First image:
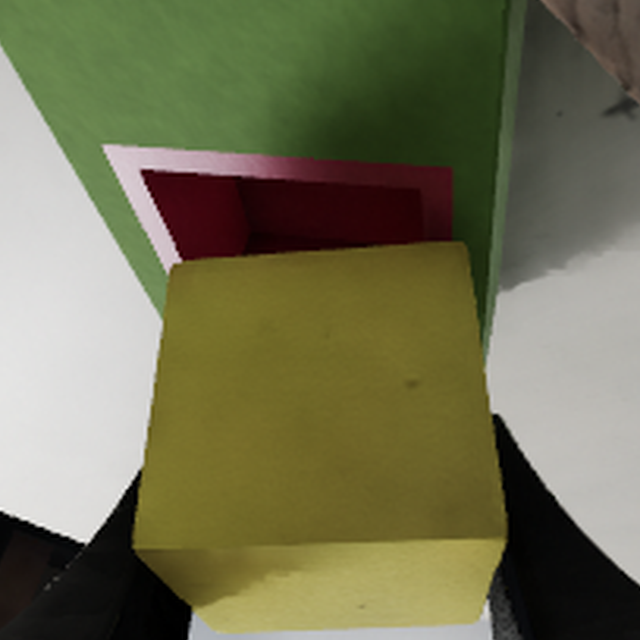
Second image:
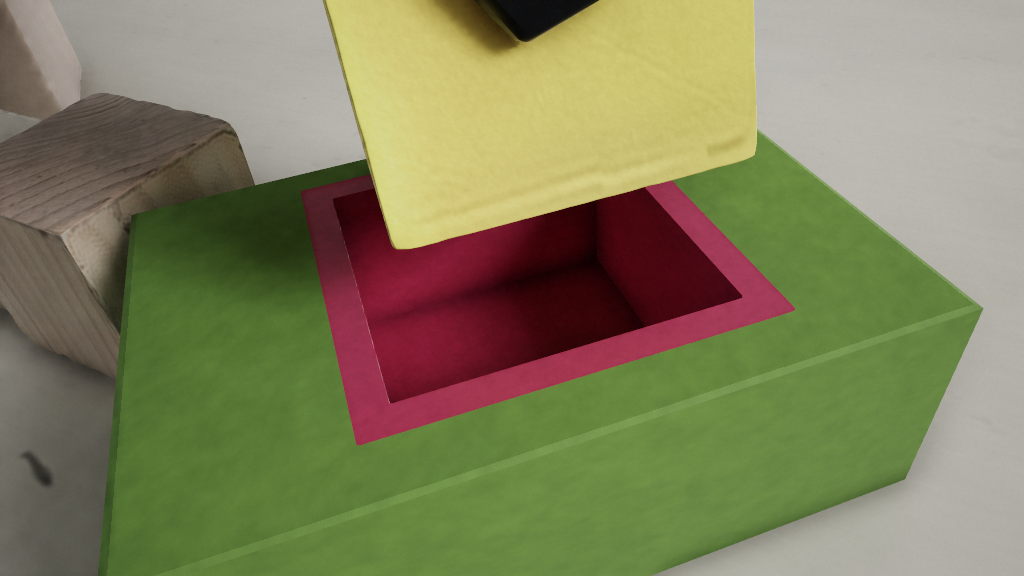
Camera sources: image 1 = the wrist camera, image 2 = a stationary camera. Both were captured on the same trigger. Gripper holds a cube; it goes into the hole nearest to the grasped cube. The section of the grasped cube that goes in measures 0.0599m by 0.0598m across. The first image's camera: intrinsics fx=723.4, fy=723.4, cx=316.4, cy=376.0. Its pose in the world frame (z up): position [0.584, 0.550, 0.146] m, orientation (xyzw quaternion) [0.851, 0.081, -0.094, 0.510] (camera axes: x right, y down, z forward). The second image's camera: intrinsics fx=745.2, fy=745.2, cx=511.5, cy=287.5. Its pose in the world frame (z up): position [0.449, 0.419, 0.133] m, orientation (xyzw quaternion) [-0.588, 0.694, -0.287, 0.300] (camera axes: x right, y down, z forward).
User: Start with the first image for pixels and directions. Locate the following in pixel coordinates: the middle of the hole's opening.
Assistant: [297, 272]
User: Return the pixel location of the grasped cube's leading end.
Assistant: [328, 335]
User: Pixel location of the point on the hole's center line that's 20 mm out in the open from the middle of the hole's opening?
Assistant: [274, 343]
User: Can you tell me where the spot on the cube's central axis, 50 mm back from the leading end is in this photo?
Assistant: [331, 543]
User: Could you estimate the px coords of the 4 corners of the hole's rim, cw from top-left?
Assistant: [136, 168], [421, 188], [428, 356], [214, 329]
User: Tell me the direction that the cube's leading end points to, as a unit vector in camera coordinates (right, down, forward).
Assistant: [0.00, -0.85, 0.53]
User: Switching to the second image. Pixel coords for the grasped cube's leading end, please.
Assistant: [530, 156]
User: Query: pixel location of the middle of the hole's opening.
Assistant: [513, 242]
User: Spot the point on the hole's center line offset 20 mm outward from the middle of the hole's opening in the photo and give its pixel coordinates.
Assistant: [504, 149]
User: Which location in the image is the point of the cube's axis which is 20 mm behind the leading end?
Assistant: [511, 48]
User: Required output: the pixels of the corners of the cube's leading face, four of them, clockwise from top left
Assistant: [364, 154], [617, 91], [758, 157], [394, 255]
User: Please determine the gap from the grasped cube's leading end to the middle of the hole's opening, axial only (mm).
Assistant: 11.6 mm
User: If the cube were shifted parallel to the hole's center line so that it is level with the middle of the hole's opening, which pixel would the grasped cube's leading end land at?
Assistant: [534, 206]
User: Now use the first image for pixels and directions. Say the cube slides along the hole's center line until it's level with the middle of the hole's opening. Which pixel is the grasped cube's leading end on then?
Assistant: [339, 295]
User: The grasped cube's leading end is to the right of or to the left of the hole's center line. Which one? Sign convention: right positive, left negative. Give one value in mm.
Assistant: 11.3
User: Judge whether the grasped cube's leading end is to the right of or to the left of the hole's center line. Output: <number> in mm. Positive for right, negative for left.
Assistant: 11.3
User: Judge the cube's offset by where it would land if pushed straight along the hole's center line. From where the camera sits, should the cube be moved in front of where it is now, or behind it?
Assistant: in front
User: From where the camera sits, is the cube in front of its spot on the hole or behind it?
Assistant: behind
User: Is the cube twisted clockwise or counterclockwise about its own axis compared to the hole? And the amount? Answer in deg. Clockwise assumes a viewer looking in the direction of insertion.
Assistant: Clockwise, 2°
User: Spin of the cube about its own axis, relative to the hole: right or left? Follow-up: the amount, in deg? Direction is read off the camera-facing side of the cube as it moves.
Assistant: Right, 2°
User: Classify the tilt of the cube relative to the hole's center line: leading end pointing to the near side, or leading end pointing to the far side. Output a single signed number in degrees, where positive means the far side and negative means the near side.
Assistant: 6
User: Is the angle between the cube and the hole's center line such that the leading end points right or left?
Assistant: Left
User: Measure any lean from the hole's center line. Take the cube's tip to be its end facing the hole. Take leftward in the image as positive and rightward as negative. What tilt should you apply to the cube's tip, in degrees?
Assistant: -13°
